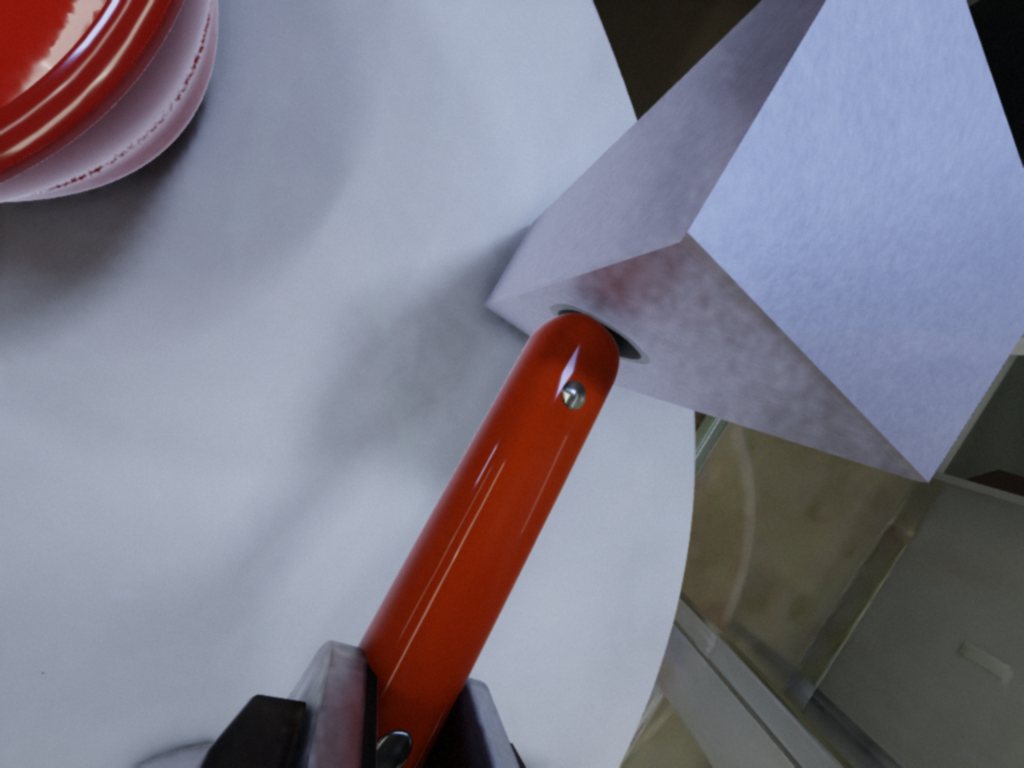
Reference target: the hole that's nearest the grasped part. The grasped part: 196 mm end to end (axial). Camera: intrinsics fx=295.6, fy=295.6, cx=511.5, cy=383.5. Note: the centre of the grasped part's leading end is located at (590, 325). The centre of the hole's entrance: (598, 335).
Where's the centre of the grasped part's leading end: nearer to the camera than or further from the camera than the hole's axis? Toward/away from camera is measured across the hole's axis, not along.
Nearer

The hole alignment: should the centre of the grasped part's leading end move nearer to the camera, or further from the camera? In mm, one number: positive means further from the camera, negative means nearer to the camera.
16.4

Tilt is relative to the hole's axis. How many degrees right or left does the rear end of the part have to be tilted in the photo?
3° left.

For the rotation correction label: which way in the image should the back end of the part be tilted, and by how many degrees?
Left, 3°

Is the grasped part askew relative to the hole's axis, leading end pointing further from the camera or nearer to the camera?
Further

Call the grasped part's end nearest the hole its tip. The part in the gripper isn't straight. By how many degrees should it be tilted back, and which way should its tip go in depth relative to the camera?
17°, tip toward the camera
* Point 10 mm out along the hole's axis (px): (577, 369)
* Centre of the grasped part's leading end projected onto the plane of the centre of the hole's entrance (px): (598, 310)
